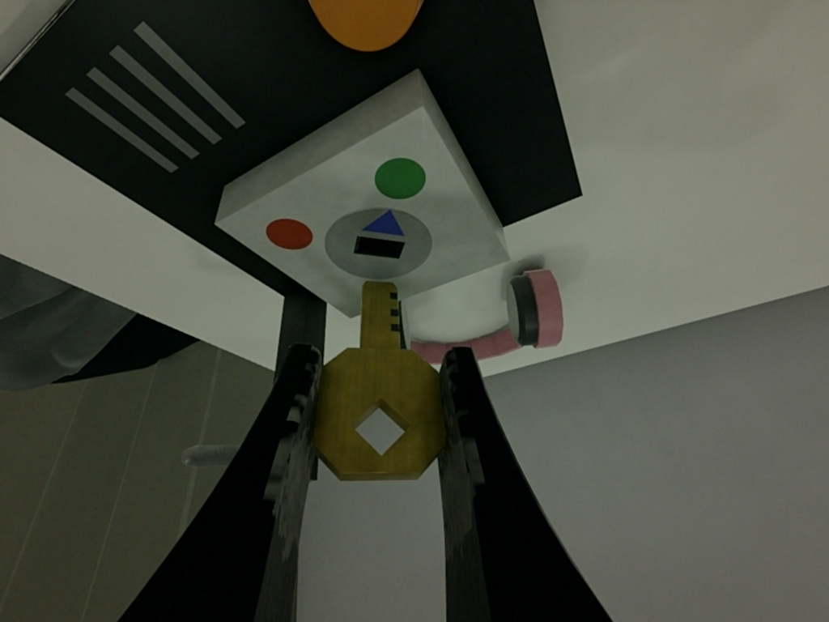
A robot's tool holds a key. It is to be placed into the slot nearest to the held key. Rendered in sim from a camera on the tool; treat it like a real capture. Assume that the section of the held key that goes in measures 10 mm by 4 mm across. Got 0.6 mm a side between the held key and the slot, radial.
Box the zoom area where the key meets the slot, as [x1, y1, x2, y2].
[230, 190, 450, 410]
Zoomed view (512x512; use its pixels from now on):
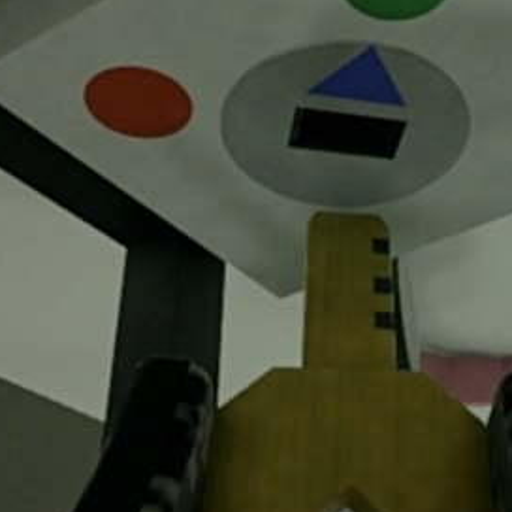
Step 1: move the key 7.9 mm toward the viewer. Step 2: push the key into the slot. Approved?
No. Tilt the key's tail end 7 degrees away from the viewer, pivoting on its leading end. Twist it 6 degrees clockwise, as seen from its tail end. Then make that move, and guide it straight in.
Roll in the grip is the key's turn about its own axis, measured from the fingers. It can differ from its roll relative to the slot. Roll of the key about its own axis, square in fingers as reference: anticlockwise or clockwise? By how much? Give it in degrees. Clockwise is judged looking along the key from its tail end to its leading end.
clockwise, 3 degrees
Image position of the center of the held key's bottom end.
[347, 217]
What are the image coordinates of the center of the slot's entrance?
[346, 134]
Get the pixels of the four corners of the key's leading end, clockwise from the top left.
[311, 206], [384, 211], [381, 227], [309, 223]
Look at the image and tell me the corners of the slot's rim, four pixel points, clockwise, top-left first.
[300, 110], [401, 124], [389, 156], [293, 144]
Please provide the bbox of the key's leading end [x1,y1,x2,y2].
[309, 206, 384, 227]
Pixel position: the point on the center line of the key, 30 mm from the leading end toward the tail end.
[348, 429]
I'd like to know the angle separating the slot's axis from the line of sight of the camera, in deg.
49 degrees
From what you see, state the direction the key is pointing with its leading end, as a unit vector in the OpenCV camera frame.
[-0.06, -0.77, 0.63]
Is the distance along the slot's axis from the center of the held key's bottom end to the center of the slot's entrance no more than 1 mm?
no
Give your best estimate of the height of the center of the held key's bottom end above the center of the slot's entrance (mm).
6.5 mm
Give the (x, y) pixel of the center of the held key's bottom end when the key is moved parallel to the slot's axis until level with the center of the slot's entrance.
[346, 175]
